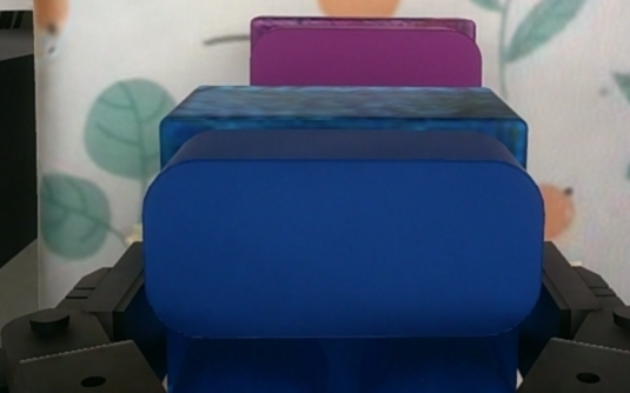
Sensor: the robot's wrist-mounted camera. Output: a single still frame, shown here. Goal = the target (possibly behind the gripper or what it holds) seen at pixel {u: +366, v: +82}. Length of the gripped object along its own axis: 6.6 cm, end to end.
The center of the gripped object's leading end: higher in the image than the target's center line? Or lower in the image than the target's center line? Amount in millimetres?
Lower, 27.9 mm
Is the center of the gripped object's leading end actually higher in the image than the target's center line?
No
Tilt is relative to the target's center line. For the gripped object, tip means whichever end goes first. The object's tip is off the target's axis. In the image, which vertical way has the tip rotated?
Up
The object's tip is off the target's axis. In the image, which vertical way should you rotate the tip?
Down
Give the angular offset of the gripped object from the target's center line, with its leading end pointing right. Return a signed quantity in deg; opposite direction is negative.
1
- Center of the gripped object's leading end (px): (344, 230)
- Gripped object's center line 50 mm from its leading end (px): (344, 329)
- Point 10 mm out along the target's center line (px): (368, 87)
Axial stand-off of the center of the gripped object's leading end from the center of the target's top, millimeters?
Can't tell exactly when looking along the axis: roughly 22 to 45 mm. A side view would settle it.
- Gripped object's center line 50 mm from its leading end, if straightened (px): (348, 315)
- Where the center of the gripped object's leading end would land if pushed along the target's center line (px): (342, 191)
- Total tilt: 3 deg
